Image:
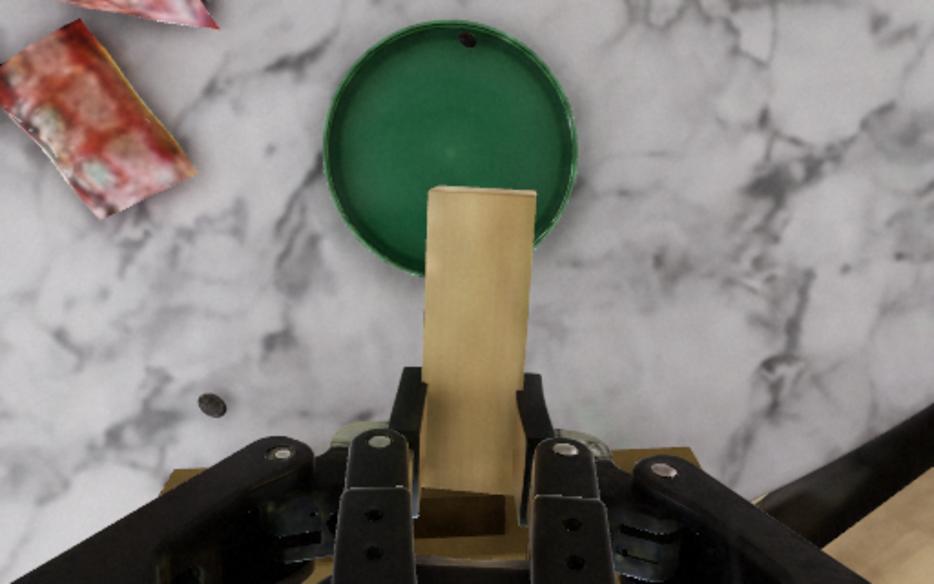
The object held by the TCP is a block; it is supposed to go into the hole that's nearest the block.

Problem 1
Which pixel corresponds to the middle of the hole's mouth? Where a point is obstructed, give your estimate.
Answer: (457, 516)

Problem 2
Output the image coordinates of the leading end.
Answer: (469, 478)

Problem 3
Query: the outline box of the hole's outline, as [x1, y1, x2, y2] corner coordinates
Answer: [406, 494, 509, 539]

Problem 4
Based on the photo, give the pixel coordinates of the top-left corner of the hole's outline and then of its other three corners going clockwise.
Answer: (409, 498), (504, 494), (509, 534), (406, 539)

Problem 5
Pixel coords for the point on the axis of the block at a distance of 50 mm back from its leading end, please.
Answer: (478, 294)

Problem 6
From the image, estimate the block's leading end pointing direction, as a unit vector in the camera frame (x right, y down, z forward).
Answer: [-0.05, 0.97, 0.22]

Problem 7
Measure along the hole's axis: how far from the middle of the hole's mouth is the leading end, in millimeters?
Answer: 10 mm

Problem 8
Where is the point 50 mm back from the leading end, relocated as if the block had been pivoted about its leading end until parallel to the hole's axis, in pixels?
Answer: (462, 304)

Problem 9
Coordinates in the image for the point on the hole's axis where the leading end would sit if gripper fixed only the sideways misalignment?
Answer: (456, 485)

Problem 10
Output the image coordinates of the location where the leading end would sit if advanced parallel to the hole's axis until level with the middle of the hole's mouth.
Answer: (470, 509)

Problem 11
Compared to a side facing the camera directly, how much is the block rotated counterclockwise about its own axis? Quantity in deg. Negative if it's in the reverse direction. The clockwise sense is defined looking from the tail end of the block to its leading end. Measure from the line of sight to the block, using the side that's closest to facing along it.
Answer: -4

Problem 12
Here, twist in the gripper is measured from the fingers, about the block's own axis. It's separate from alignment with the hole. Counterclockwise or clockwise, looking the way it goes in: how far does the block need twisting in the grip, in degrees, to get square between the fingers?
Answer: counterclockwise, 6 degrees

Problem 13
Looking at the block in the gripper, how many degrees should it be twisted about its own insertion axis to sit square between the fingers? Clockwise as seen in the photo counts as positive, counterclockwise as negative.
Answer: -6°

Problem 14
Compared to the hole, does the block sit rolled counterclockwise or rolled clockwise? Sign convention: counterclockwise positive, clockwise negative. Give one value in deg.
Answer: -8

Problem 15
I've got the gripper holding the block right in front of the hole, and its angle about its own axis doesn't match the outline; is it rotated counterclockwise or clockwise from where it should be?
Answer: It's rotated 8° clockwise from where it should be.

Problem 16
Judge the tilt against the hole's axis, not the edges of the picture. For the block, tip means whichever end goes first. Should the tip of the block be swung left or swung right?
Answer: It should be swung right.

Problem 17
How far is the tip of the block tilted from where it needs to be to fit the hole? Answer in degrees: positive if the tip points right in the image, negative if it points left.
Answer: -5°

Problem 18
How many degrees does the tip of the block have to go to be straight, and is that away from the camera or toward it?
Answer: 9°, away from the camera

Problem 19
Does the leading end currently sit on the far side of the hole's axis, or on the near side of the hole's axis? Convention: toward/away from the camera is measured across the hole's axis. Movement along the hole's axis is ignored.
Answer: Far side
